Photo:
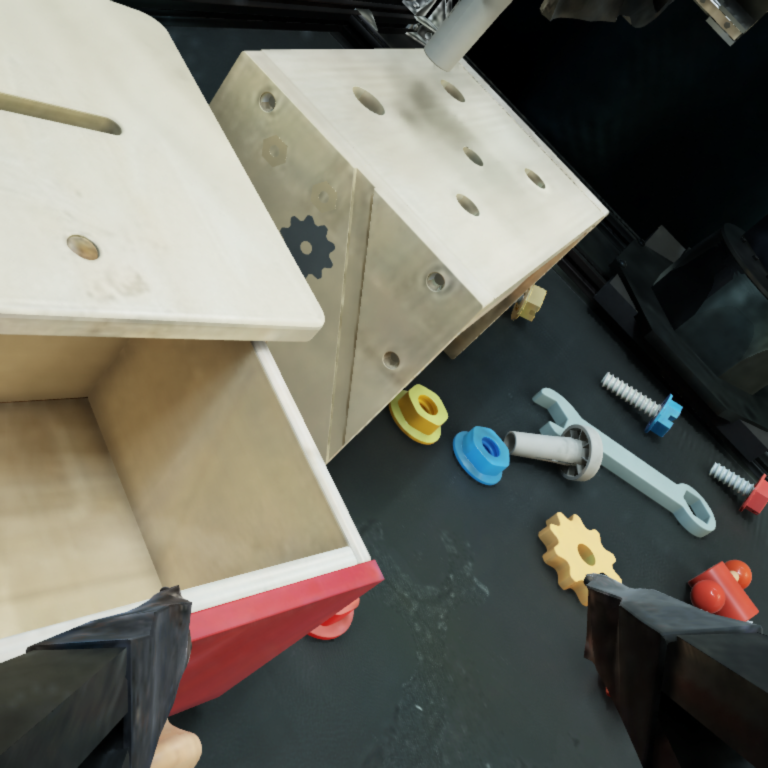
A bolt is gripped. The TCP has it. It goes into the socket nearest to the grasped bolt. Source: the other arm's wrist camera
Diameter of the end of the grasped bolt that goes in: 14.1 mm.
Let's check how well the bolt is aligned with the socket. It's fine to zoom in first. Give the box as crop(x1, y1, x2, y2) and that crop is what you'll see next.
crop(310, 0, 560, 250)
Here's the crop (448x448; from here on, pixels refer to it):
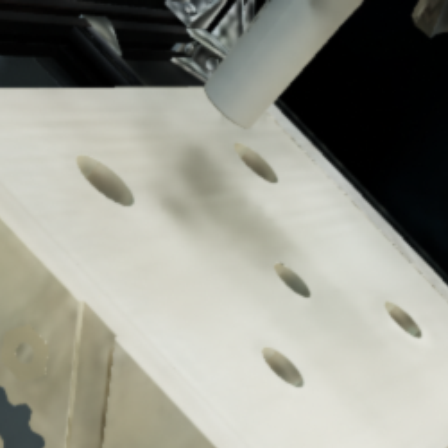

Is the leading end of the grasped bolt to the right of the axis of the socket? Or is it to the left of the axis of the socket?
right

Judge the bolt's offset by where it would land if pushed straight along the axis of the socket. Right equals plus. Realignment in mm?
-11 mm

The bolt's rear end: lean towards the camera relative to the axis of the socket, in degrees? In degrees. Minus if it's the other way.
1

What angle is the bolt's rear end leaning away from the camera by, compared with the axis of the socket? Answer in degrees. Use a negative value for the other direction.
-1

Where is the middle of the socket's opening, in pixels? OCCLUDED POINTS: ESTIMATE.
(105, 180)

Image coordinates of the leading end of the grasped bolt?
(227, 107)

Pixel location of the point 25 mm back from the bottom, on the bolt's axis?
(302, 13)

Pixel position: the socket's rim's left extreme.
(77, 156)

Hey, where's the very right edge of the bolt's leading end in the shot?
(251, 128)

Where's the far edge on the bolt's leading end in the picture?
(232, 99)

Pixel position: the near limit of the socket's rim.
(97, 189)

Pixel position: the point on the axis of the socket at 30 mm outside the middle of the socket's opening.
(186, 74)

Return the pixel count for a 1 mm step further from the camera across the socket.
1.5

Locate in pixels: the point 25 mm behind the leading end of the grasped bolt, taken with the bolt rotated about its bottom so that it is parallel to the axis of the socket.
(302, 12)

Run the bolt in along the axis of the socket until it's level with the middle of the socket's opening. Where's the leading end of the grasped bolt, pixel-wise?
(144, 211)

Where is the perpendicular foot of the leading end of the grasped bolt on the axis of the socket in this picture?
(187, 73)
